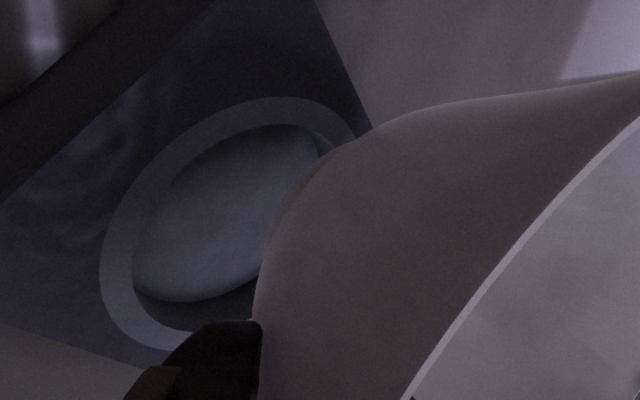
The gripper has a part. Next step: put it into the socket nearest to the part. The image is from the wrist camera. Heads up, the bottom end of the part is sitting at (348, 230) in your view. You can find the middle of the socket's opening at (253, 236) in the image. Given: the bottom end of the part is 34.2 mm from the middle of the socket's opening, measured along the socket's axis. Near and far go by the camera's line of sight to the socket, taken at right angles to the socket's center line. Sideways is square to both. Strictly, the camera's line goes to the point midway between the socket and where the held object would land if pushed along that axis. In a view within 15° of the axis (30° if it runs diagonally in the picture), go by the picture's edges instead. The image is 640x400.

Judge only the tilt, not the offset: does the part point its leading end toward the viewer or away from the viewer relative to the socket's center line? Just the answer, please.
away
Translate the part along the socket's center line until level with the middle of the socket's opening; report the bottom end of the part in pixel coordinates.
(280, 174)
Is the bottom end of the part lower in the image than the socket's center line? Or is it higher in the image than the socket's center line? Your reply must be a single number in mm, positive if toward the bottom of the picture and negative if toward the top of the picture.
-21
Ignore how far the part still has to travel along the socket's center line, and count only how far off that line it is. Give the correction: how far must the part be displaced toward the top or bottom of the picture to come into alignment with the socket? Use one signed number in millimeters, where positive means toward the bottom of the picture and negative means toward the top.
+21 mm
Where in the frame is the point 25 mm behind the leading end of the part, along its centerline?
(410, 277)
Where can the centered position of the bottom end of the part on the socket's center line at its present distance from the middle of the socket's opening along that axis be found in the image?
(313, 298)
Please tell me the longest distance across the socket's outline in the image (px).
250
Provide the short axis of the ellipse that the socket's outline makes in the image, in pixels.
164
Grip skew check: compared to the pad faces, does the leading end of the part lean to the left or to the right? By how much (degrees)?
30 deg left
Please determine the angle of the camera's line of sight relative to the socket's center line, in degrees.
49
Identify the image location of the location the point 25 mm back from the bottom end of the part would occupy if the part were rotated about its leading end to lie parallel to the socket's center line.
(412, 284)
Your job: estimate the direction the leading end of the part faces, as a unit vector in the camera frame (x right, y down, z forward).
[-0.58, -0.42, 0.70]
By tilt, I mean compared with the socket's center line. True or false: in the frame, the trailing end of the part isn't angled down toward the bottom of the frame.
True
